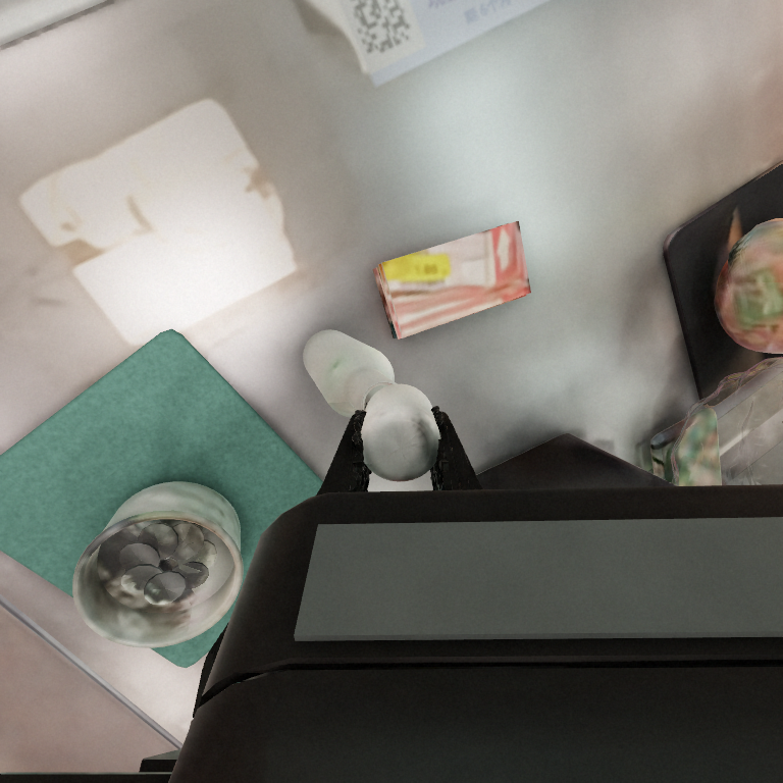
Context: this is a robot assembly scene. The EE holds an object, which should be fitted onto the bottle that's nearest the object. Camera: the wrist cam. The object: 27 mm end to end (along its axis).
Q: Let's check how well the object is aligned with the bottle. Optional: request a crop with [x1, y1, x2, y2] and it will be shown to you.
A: [320, 340, 480, 500]
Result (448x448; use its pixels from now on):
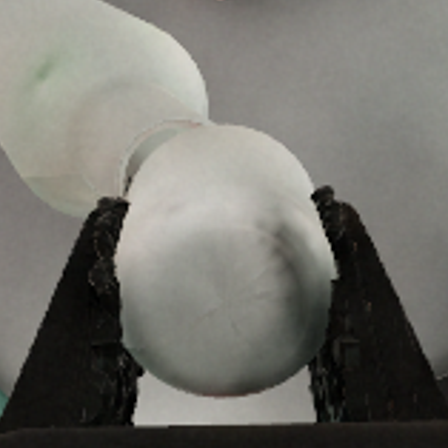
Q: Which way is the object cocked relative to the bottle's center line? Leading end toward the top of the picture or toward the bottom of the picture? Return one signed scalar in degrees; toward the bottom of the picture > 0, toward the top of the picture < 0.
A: -1
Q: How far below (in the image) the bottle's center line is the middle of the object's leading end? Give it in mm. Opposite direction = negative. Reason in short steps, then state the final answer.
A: Leading end at [221, 217], bottle at [175, 179]
Gap along the axis ≈ 20.0 mm
Pushed straight on, it lands at [175, 177]
Its miss has a component of 2.7 px toward the top of the picture
Scale that way ≈ 6.99 px/mm
Offset = 2.7 / 6.99 = 0.4 mm
=> -0.4
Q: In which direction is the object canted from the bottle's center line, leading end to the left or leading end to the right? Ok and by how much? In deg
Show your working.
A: Leading end at [221, 217]
20 mm back along its center line: [223, 277]
If it were straight, that would be at [281, 270]
The difference has a component of 55.5 px to the left
At about 8.93 px/mm, that's 55.5 / 8.93 = 6.2 mm
Its back end leans asin(6.2 / 20) = 18° that way, so its leading end points to the right
=> Right, 18°
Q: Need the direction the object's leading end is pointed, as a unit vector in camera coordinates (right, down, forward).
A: [0.01, -0.26, 0.97]
